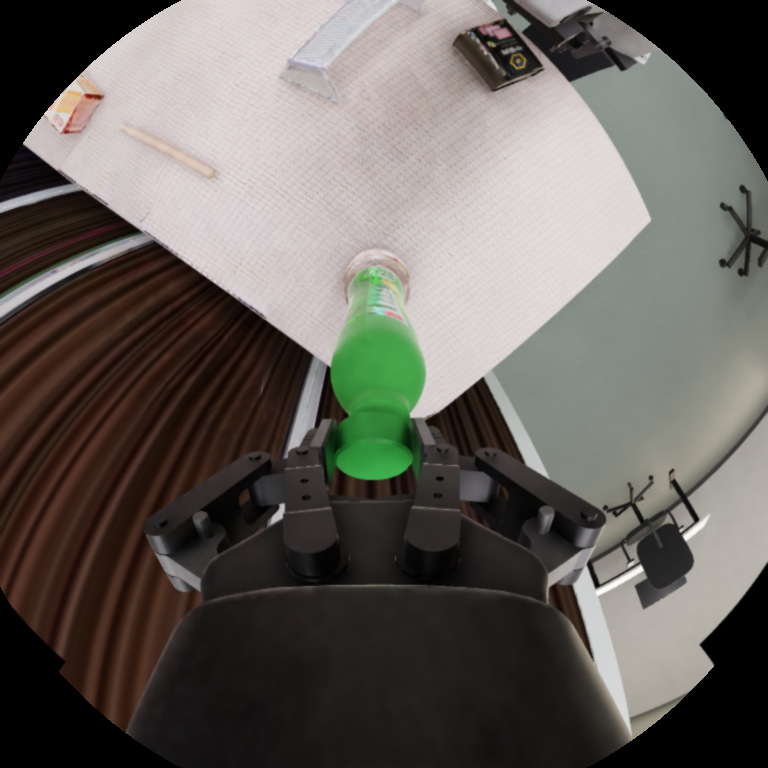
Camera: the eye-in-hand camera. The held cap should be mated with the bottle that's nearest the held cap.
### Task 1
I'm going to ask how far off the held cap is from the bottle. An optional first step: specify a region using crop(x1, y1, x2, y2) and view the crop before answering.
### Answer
crop(290, 360, 440, 510)
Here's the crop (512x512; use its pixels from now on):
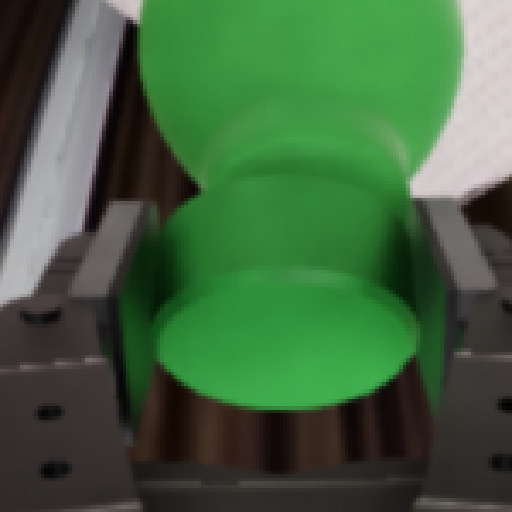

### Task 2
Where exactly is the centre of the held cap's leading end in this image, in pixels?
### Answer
[283, 257]

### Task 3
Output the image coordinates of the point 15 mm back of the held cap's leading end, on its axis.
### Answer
[284, 338]

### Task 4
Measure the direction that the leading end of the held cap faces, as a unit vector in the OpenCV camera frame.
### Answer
[-0.03, -0.70, 0.71]

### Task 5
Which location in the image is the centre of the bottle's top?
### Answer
[307, 225]

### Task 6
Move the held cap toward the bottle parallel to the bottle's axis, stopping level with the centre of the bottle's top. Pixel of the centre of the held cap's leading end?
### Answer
[283, 237]

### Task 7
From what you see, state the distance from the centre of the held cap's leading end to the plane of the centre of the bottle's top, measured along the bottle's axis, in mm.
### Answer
4.5 mm

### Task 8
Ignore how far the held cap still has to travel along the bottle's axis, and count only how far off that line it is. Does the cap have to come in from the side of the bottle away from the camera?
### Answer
Yes

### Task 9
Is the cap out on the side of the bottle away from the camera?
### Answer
Yes

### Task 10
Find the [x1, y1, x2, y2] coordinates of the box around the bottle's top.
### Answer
[203, 143, 410, 295]

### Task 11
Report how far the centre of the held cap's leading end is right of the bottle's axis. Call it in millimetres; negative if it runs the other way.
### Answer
-3.8

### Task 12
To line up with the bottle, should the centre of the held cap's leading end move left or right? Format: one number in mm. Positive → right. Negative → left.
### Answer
3.8

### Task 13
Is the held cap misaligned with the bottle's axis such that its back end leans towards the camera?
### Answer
No
